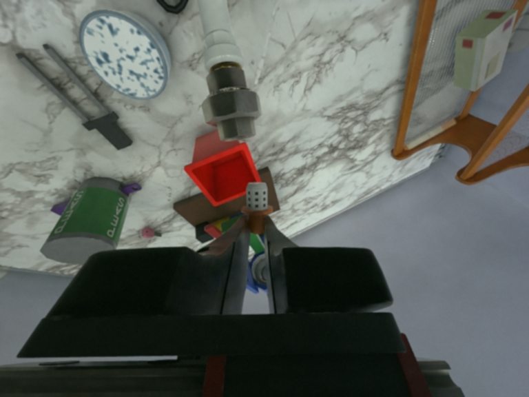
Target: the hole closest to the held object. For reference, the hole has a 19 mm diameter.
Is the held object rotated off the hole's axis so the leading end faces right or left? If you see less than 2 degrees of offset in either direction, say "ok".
right
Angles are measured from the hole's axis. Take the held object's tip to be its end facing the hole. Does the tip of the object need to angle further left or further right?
Further left
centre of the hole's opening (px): (238, 138)
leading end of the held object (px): (256, 183)
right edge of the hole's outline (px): (251, 136)
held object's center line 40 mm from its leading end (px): (257, 229)
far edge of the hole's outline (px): (239, 139)
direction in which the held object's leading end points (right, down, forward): [0.00, -0.98, -0.20]
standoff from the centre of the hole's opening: 36.4 mm
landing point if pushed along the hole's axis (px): (248, 136)
